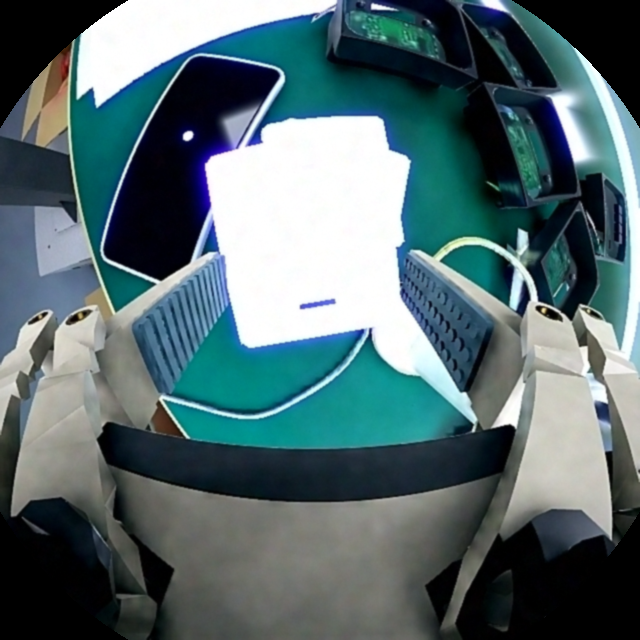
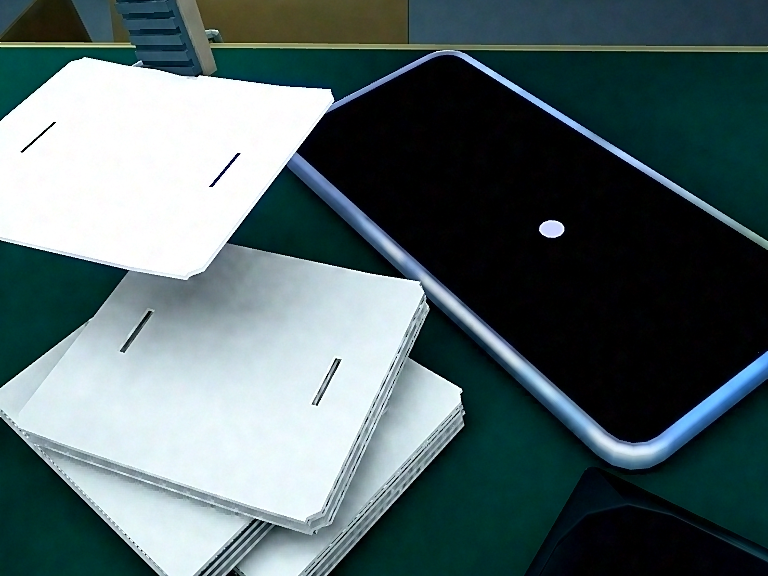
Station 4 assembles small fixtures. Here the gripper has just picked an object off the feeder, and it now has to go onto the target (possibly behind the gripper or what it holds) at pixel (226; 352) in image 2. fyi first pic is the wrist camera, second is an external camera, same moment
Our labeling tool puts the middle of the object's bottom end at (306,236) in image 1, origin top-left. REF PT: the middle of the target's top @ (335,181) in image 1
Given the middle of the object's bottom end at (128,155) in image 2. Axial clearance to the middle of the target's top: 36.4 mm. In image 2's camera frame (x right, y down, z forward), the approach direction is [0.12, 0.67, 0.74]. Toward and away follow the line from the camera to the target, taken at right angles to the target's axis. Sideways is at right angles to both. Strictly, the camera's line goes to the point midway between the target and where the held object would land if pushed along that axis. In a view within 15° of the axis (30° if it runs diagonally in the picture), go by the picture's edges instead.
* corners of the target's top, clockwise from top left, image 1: (260,125), (382,115), (405,246), (283,264)
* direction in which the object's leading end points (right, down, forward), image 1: [-0.06, -0.30, 0.95]
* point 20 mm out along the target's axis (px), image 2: (202,296)
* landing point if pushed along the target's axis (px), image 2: (176,264)
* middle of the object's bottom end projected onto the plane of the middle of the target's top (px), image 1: (301,238)
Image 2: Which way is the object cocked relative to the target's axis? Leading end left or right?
left
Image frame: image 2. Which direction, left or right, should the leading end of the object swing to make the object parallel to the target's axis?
right
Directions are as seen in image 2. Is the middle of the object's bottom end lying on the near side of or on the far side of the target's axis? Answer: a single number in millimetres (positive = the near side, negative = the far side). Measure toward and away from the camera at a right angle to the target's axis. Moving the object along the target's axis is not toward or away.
-35.1
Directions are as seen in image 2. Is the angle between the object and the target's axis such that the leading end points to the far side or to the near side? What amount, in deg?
2° to the near side
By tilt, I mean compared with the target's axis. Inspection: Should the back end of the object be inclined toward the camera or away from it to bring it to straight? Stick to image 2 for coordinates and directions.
The back end should be inclined 2° toward the camera.
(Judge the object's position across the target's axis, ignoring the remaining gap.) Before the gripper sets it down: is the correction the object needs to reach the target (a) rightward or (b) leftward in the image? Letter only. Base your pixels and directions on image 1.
a
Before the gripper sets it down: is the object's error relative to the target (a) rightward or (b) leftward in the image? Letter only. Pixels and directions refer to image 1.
b
